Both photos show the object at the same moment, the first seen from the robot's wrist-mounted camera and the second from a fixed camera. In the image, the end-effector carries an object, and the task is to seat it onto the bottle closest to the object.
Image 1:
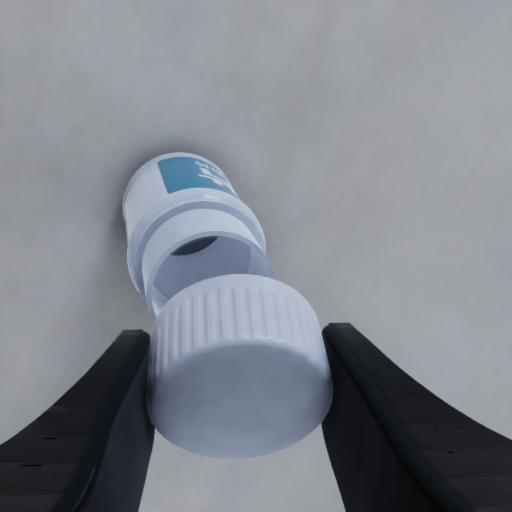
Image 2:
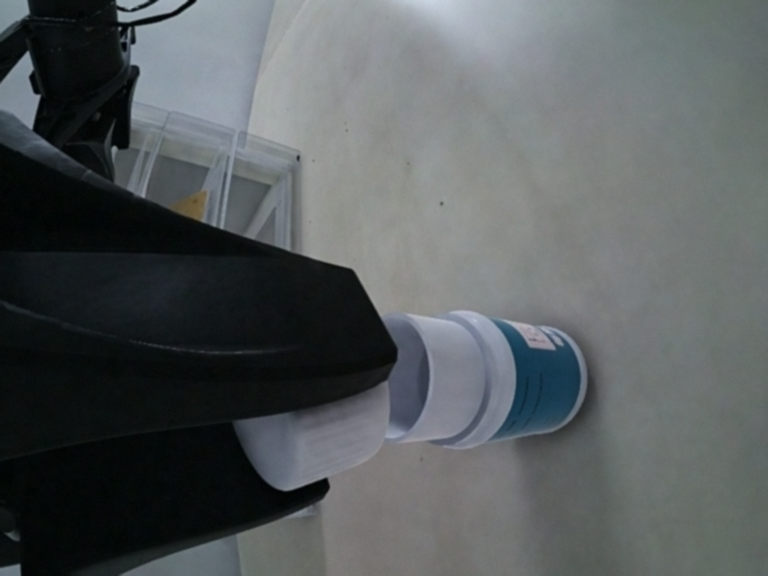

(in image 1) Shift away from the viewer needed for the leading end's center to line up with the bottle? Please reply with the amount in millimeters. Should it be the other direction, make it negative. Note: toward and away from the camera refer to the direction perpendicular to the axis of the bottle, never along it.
-3.5
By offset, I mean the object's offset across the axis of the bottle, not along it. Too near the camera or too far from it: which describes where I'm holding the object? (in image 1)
Too far from it.
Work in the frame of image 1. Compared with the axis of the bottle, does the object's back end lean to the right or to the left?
Left
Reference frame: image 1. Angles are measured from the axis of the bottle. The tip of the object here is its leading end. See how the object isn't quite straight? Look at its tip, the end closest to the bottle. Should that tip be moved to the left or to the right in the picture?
Left
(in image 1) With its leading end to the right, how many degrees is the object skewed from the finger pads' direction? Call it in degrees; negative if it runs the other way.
-2
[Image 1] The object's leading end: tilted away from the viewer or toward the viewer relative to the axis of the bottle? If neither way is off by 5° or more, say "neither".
Toward
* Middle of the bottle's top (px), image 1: (212, 292)
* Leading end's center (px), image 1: (235, 338)
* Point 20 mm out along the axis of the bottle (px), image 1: (228, 334)
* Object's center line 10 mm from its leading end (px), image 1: (238, 374)
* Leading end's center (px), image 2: (331, 378)
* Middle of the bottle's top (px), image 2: (388, 377)
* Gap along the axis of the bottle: 16.8 mm
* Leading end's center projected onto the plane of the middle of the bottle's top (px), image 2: (397, 381)
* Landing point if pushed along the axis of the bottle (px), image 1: (221, 302)
